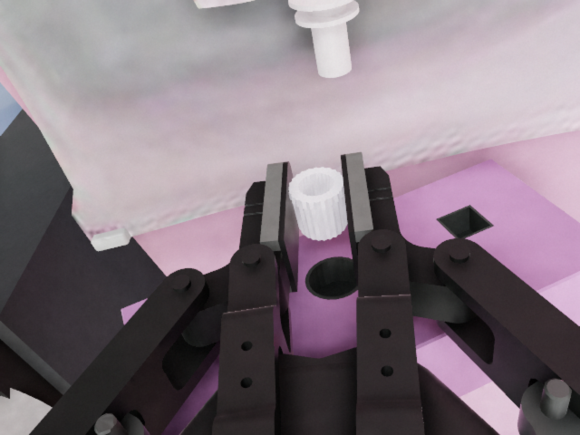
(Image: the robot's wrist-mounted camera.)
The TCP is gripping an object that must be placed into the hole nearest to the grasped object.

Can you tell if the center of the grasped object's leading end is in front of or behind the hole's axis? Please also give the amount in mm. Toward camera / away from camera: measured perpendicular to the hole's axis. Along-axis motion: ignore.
7.9 mm behind

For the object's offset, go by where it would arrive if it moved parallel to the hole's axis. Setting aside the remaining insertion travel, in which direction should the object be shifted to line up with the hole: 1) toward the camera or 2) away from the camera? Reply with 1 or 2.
1

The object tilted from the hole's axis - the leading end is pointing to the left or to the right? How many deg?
0.7 degrees left

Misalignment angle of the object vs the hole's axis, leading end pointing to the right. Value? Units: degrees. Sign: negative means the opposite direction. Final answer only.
-0.7

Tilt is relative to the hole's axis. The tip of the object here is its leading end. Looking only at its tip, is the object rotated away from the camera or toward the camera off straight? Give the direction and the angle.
Away from the camera, 2.9°

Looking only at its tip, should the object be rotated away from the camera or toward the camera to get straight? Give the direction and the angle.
Toward the camera, 2.9°

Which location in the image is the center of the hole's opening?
[334, 277]

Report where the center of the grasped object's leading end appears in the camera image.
[324, 226]

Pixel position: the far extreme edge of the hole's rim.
[331, 259]

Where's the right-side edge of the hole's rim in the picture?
[360, 272]

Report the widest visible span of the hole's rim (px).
53

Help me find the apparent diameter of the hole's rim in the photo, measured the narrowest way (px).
37

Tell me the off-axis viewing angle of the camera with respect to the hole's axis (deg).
45.9

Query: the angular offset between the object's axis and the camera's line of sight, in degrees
48.1

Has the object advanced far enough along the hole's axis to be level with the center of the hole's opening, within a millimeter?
no

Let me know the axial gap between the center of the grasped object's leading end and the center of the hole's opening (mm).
15.5

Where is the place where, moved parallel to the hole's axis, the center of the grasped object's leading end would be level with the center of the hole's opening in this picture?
[331, 261]

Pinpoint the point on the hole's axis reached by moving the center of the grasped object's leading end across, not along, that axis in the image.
[327, 241]
